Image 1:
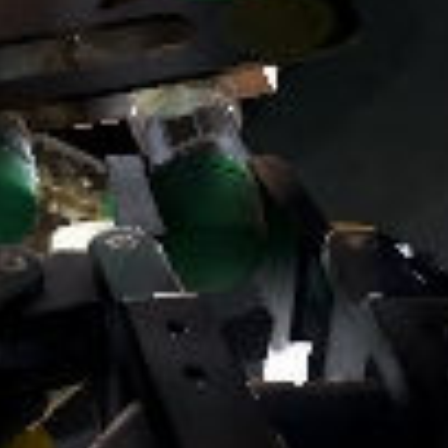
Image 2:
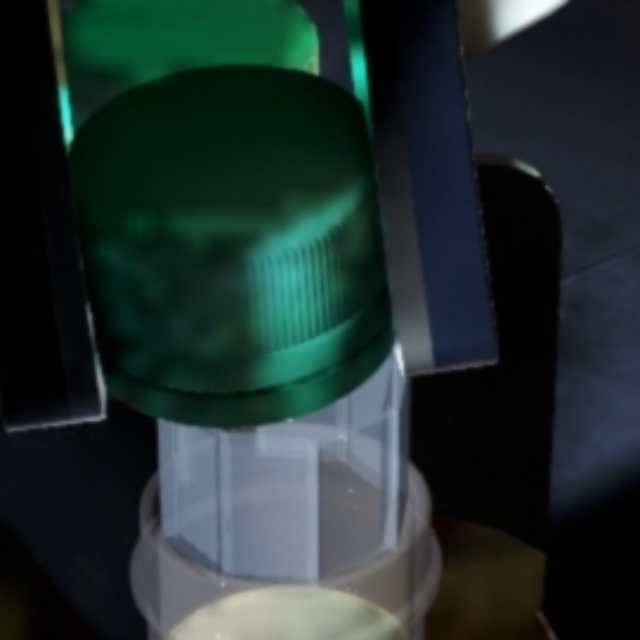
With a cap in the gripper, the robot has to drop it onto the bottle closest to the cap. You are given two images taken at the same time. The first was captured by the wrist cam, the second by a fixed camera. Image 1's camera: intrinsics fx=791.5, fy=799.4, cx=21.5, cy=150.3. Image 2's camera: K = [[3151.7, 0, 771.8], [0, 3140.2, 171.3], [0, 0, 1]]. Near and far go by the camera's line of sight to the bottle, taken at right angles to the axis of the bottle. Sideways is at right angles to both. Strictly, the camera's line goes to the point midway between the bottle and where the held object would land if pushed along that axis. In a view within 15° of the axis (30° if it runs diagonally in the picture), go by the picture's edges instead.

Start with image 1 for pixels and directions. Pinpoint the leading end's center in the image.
(194, 191)
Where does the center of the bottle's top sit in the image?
(202, 169)
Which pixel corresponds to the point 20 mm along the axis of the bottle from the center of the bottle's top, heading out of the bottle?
(227, 239)
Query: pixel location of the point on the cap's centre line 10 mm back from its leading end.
(200, 230)
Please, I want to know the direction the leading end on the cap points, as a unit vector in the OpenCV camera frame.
[0.02, -0.76, 0.65]
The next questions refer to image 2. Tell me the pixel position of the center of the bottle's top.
(283, 377)
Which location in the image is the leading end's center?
(245, 325)
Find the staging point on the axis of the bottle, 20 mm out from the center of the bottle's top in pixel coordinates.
(281, 164)
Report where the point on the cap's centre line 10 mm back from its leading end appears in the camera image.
(232, 228)
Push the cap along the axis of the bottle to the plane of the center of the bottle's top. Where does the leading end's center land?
(246, 384)
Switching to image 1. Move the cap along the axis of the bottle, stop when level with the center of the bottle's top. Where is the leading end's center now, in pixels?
(188, 172)
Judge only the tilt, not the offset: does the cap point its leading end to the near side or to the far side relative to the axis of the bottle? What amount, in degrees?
4 degrees to the near side
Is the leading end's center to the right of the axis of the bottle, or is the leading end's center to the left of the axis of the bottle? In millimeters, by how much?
3.1 mm left
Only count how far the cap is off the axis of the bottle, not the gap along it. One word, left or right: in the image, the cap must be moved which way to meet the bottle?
right
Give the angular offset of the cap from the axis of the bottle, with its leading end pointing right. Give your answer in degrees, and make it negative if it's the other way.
7
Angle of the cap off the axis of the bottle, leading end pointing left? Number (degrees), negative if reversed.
-7
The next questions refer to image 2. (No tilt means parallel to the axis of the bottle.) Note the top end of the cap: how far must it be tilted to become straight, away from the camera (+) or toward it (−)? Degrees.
7°
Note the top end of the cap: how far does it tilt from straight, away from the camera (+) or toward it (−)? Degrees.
-7°
